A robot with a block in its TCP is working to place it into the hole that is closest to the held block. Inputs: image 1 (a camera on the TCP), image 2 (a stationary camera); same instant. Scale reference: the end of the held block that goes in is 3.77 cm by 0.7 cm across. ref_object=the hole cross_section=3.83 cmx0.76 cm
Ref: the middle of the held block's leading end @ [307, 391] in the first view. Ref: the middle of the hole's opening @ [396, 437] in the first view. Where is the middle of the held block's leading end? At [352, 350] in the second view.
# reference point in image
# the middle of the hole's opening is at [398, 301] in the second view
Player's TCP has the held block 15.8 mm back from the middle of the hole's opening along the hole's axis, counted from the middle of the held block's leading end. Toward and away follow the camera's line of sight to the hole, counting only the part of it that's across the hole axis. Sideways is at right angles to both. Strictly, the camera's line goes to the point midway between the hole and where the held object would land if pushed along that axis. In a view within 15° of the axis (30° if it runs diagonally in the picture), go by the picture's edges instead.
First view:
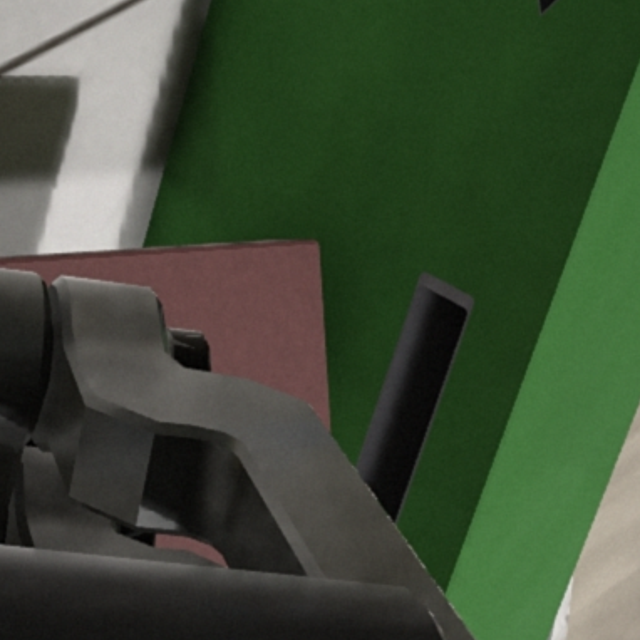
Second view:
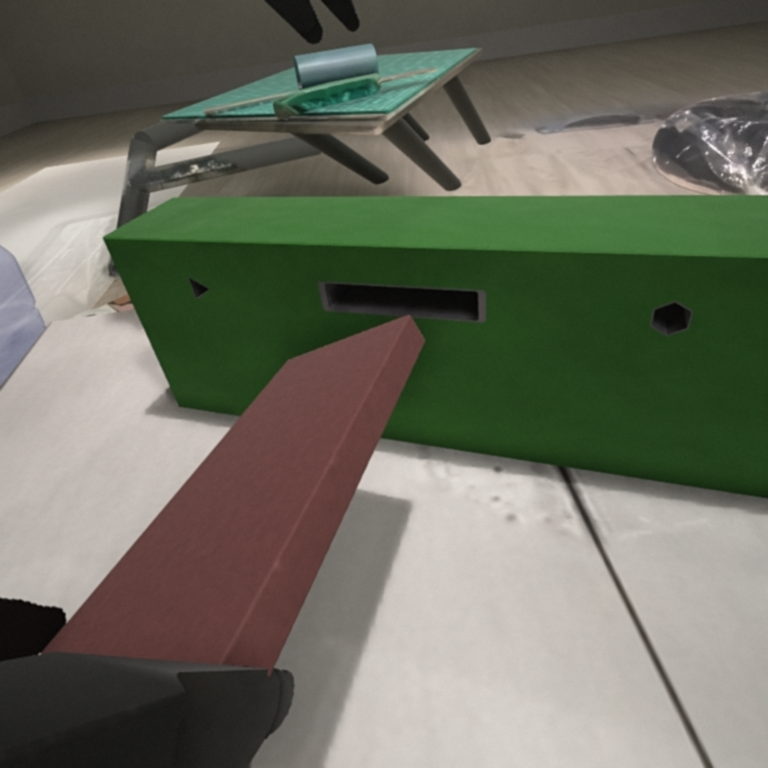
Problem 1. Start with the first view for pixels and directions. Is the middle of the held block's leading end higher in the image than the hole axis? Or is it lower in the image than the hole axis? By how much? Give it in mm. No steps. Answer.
7.6 mm higher

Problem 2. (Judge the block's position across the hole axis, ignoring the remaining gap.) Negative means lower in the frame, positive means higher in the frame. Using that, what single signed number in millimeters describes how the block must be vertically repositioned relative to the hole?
-7.6 mm

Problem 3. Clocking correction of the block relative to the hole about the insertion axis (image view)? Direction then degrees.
CW 25 deg

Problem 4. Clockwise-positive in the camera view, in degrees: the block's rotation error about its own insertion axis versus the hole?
-25°

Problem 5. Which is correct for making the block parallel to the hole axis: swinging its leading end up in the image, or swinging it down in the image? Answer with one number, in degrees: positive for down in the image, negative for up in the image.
0
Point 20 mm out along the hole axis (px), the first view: [296, 460]
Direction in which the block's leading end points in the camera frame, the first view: [0.66, -0.12, 0.74]
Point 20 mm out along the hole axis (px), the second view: [369, 347]
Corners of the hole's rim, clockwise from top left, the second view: [323, 282], [478, 291], [478, 320], [329, 309]
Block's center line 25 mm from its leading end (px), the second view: [304, 421]
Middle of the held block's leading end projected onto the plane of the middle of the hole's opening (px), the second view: [376, 314]
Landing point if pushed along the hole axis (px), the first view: [385, 376]
